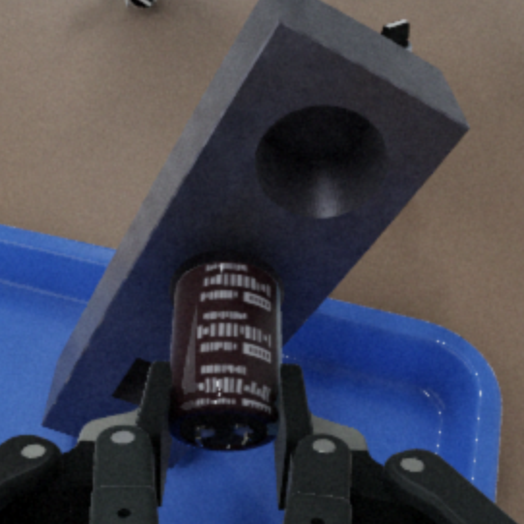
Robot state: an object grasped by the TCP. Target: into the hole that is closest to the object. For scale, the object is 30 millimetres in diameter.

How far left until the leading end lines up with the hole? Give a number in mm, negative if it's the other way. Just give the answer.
0.3
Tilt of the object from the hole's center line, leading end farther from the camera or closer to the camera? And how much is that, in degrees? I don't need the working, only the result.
Closer, 12°
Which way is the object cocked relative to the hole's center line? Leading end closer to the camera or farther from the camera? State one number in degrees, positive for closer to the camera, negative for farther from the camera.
12
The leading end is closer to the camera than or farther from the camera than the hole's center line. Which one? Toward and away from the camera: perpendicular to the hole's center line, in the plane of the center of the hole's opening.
Closer
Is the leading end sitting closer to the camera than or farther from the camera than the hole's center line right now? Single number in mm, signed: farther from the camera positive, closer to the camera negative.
-7.6
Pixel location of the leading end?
(227, 290)
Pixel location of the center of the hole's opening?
(226, 293)
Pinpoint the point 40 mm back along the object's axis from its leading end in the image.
(223, 418)
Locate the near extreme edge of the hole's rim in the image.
(228, 249)
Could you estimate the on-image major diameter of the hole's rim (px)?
115 px
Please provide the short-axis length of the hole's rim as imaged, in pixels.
83 px
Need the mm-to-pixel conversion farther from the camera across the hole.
2.4
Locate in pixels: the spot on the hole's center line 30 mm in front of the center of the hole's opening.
(222, 370)
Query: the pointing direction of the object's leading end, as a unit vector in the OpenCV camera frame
[0.06, -0.83, 0.55]
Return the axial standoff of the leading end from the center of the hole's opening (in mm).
6.4 mm
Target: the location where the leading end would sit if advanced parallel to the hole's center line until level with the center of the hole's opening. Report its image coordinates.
(228, 275)
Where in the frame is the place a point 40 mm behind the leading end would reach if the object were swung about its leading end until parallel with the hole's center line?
(222, 401)
